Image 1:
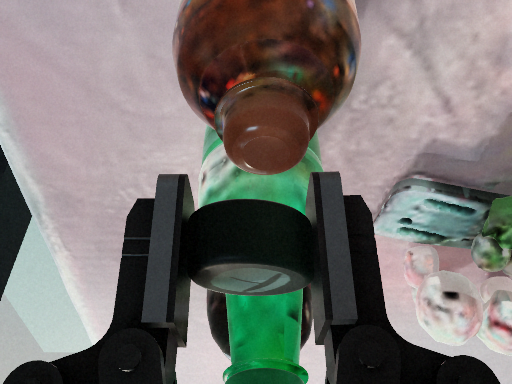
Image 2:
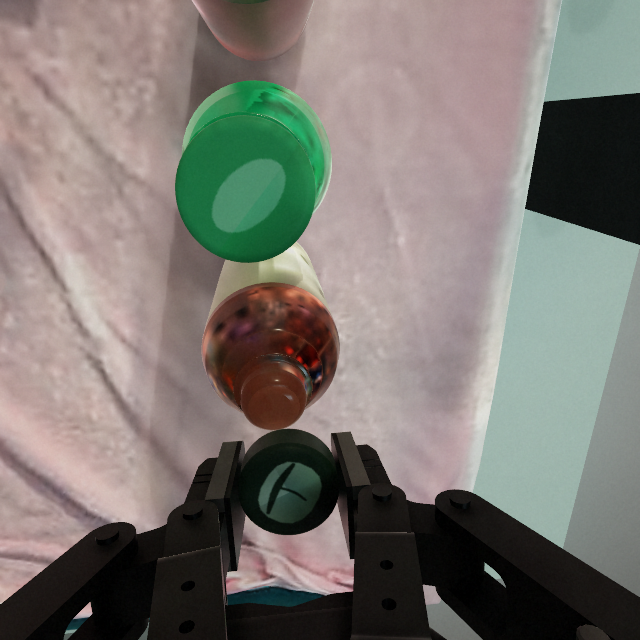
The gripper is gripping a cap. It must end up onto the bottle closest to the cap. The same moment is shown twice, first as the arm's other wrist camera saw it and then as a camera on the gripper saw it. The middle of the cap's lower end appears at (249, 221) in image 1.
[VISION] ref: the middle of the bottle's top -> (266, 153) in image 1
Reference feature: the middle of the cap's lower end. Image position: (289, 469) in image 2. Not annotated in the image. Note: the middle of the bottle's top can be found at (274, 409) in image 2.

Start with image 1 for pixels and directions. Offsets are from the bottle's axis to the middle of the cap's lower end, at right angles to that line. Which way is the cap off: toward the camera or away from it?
Toward the camera, 4.5 mm.
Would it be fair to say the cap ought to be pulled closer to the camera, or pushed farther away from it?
pushed
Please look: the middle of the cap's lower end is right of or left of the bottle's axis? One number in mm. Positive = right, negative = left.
-4.4
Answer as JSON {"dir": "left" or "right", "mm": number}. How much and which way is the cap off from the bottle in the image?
{"dir": "left", "mm": 4.4}
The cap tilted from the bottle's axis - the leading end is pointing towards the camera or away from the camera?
towards
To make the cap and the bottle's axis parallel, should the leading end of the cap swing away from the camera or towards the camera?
away
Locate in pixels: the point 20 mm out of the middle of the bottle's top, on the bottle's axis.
(266, 205)
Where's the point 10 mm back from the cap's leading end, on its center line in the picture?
(249, 259)
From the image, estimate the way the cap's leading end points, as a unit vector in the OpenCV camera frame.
[0.00, -0.90, 0.44]
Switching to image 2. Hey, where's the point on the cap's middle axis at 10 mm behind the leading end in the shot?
(290, 484)
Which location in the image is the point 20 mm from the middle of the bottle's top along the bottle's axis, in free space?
(274, 442)
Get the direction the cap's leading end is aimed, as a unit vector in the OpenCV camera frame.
[-0.09, -0.13, 0.99]
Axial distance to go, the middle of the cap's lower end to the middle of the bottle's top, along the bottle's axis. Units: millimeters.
29.1 mm
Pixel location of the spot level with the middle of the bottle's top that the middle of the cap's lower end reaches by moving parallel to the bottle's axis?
(286, 417)
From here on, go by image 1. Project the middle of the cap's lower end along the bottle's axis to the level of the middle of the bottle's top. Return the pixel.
(251, 142)
